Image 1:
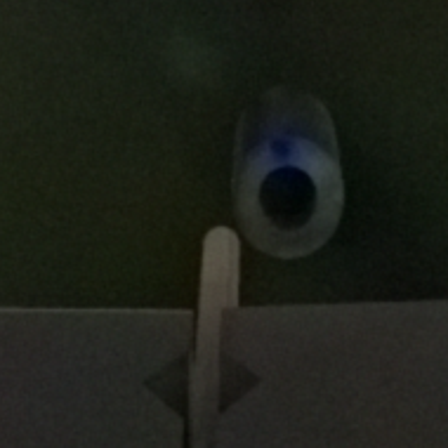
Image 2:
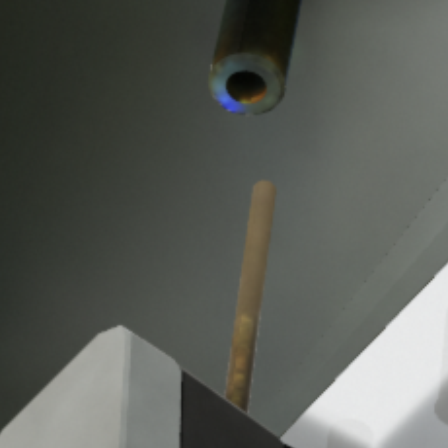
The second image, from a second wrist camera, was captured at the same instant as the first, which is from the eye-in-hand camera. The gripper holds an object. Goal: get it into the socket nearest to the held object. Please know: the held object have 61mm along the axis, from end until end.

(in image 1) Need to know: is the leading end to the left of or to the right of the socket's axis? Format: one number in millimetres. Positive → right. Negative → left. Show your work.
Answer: Leading end at [221, 243], socket at [287, 198]
Gap along the axis ≈ 10.3 mm
Pushed straight in, it lands at [225, 198]
Its miss has a component of 62.8 px left
Scale that way ≈ 16.56 px/mm
Offset = 62.8 / 16.56 = 3.8 mm
Answer: -3.8

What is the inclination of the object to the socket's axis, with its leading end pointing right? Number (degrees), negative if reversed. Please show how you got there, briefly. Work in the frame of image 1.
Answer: Leading end at [221, 243]
20 mm back along its center line: [214, 389]
If it were straight, that would be at [212, 358]
The difference has a component of 2.0 px right
At about 21.67 px/mm, that's 2.0 / 21.67 = 0.1 mm
Its back end leans asin(0.1 / 20) = 0° that way
Answer: 0

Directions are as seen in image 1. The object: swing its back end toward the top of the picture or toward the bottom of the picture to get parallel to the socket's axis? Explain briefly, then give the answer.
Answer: Leading end at [221, 243]
20 mm back along its center line: [214, 389]
If it were straight, that would be at [212, 358]
The difference has a component of 31.7 px toward the bottom of the picture
At about 23.58 px/mm, that's 31.7 / 23.58 = 1.3 mm
Its back end leans asin(1.3 / 20) = 4° that way, so its leading end points toward the top of the picture
Answer: up
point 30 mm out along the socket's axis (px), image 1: [294, 355]
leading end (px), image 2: [264, 187]
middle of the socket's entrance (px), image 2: [246, 87]
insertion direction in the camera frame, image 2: [0.13, -0.66, 0.74]
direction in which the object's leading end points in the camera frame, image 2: [0.09, -0.62, 0.78]
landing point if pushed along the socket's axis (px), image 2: [278, 111]
